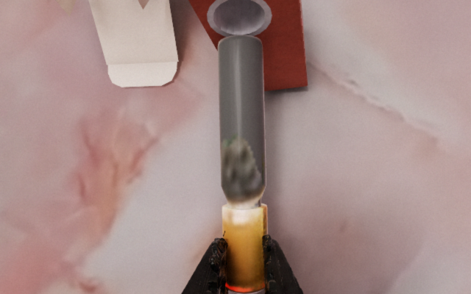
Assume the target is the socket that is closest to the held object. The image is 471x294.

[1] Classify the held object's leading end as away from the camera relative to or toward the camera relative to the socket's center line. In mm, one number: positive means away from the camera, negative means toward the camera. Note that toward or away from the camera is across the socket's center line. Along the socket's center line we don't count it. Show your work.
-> Leading end at (240, 43), socket at (239, 18)
Gap along the axis ≈ 3.7 mm
Pushed straight in, it lands at (239, 34)
Its miss has a component of 16.0 px away from the camera
Scale that way ≈ 1.9 px/mm
Offset = 16.0 / 1.9 = 8.4 mm
So: 8.4
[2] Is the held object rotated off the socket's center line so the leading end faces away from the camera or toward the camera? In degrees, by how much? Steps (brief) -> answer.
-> If it were straight, the held object would be seen about 54° from end-on
It's seen about 70° from end-on
Its rear end leans 70 - 54 = 16° away from the camera, so its leading end points toward the camera
So: 16 deg toward
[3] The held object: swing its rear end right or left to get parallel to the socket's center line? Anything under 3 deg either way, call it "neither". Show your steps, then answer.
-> Leading end at (240, 43)
50 mm back along its center line: (243, 180)
If it were straight, that would be at (240, 179)
The difference has a component of 2.8 px right
At about 2.96 px/mm, that's 2.8 / 2.96 = 0.9 mm
Its rear end leans asin(0.9 / 50) = 1° that way, so its leading end points left
So: neither
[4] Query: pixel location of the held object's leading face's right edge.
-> (262, 42)
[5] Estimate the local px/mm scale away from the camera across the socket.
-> 2.1
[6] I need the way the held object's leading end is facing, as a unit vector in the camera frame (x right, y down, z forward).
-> [-0.02, -1.00, 0.01]
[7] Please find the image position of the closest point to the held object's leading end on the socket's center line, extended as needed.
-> (239, 27)
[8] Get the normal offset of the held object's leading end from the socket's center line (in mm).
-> 8.4
